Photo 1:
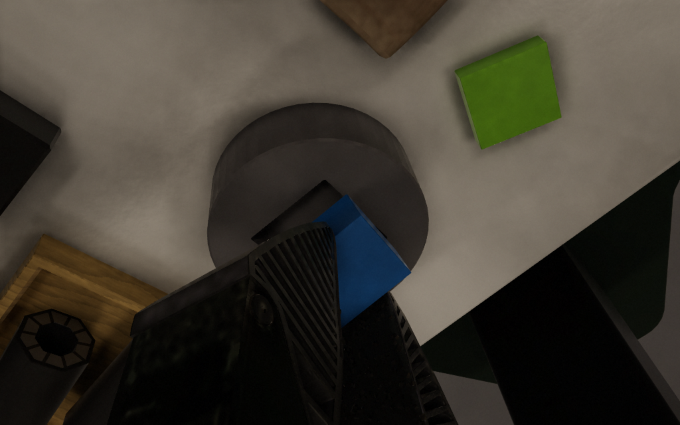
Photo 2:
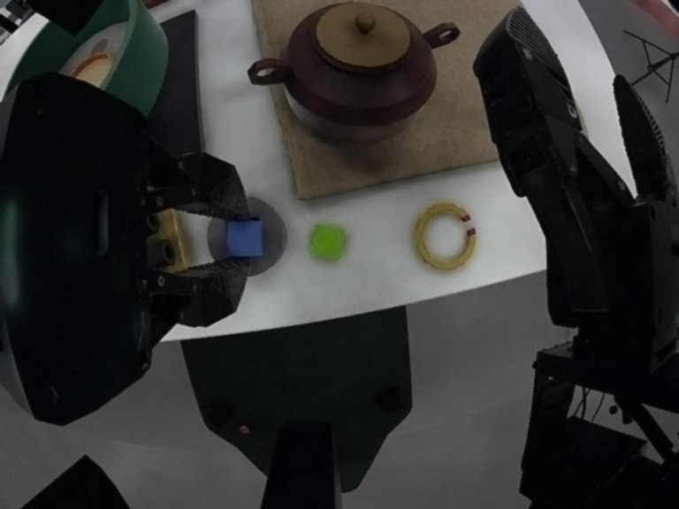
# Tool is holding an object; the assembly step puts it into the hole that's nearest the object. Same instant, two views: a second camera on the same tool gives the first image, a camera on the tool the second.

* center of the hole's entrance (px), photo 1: (320, 238)
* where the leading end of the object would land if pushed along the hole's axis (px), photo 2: (248, 238)
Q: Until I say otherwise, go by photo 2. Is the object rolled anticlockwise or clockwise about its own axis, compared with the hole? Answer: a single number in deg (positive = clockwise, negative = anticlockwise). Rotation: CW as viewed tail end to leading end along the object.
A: 5.5
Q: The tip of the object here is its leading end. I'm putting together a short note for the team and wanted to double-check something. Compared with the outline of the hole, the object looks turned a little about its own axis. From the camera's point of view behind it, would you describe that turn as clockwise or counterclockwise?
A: Clockwise
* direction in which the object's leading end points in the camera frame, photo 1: [-0.28, -0.46, 0.84]
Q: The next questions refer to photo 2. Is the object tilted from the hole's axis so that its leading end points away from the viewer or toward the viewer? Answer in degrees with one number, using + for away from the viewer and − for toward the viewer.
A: 11.5
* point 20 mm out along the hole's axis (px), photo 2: (235, 236)
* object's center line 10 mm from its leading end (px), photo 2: (244, 238)
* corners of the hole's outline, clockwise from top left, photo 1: (250, 238), (324, 179), (388, 237), (316, 290)
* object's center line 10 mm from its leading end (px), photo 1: (347, 271)
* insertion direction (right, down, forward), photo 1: [-0.12, -0.57, 0.81]
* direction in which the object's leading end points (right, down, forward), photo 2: [-0.25, -0.05, 0.97]
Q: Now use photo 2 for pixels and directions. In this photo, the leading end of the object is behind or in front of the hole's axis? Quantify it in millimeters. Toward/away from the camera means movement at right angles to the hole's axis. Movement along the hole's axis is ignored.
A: 4 mm in front
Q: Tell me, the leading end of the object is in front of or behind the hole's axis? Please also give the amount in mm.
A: 4 mm in front
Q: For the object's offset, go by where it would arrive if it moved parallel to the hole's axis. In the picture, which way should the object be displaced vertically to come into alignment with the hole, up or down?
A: Up
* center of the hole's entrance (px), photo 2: (243, 236)
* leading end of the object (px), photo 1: (336, 250)
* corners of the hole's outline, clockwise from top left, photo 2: (225, 221), (258, 216), (262, 252), (229, 256)
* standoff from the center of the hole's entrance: 7 mm
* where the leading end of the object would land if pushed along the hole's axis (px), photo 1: (334, 235)
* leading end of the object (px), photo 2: (245, 238)
